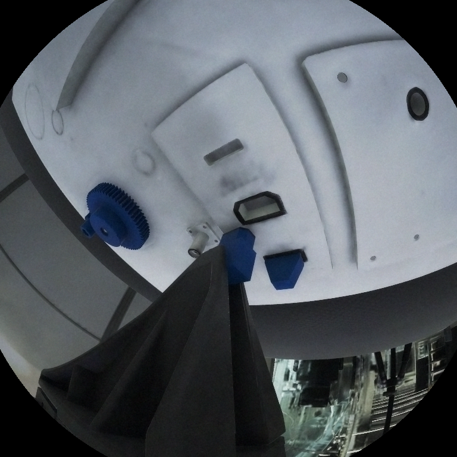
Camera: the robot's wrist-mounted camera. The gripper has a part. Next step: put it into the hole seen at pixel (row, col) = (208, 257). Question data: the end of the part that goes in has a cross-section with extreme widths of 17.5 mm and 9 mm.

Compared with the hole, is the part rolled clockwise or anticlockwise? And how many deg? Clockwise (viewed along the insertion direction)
Anticlockwise, 8 degrees

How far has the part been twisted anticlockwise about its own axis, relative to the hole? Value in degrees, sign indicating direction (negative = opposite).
8

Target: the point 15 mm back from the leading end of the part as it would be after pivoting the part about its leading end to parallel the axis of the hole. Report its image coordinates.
[228, 259]

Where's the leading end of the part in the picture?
[236, 236]

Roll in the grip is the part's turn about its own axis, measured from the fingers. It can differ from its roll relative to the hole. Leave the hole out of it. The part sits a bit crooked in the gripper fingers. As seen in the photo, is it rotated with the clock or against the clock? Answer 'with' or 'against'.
against

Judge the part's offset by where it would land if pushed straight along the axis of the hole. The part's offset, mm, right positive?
-5.7 mm

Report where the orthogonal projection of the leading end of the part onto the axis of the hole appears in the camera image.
[256, 212]

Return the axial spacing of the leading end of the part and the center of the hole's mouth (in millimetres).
2.4 mm

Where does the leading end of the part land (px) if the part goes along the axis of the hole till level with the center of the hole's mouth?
[237, 233]

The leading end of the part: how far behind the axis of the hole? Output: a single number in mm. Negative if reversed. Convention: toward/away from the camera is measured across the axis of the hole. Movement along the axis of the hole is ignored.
18.7

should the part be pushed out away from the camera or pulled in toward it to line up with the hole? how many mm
pulled in toward the camera, 18.7 mm

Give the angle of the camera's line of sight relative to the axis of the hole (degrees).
37 degrees
